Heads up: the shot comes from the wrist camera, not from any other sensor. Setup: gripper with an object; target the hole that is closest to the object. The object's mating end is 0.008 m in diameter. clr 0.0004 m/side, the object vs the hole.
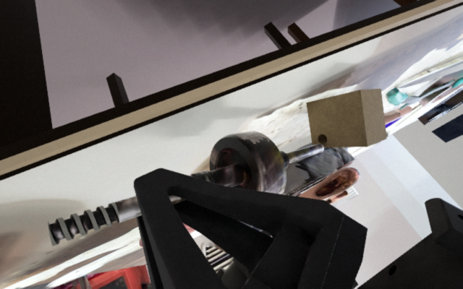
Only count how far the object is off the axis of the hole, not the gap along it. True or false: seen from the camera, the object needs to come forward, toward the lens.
True

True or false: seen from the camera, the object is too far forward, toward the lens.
False

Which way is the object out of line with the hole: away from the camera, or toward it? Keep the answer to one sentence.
It is out of line away from the camera.

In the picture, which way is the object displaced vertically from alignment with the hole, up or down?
Down

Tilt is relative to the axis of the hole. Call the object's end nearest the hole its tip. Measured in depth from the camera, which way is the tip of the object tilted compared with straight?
Away from the camera
